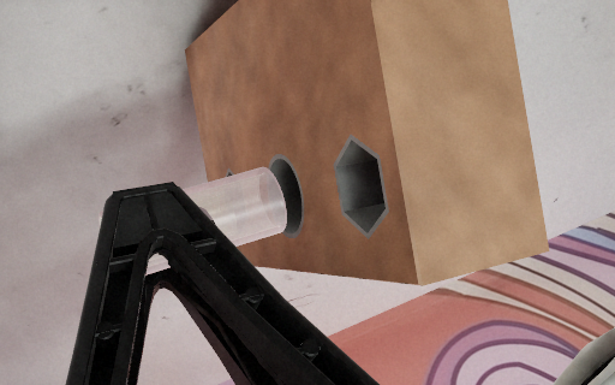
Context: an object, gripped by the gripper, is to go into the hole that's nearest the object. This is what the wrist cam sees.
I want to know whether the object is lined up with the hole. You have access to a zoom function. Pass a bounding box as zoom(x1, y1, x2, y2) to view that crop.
zoom(210, 140, 350, 280)
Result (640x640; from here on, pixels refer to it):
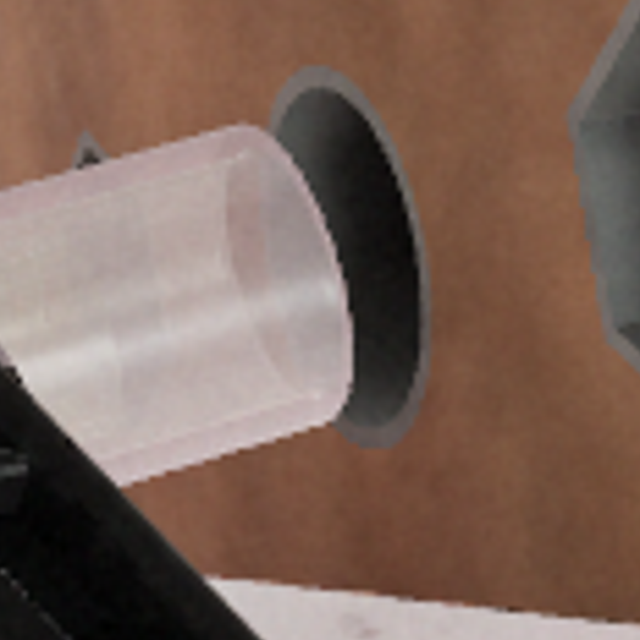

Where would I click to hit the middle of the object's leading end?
(282, 273)

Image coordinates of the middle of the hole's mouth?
(341, 258)

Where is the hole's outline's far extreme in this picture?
(275, 270)

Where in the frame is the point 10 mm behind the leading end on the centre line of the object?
(92, 329)

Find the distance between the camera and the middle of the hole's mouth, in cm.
15.1 cm

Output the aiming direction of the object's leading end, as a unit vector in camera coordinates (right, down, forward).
[0.88, -0.26, 0.41]

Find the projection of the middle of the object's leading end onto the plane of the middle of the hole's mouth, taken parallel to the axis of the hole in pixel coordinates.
(340, 263)

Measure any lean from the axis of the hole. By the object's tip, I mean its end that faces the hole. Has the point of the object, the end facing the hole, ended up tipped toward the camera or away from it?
Toward the camera

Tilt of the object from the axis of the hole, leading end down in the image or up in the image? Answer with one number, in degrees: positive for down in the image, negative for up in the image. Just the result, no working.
-6

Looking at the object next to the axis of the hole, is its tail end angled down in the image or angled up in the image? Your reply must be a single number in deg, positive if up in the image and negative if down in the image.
-6

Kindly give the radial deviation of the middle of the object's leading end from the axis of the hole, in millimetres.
0.4
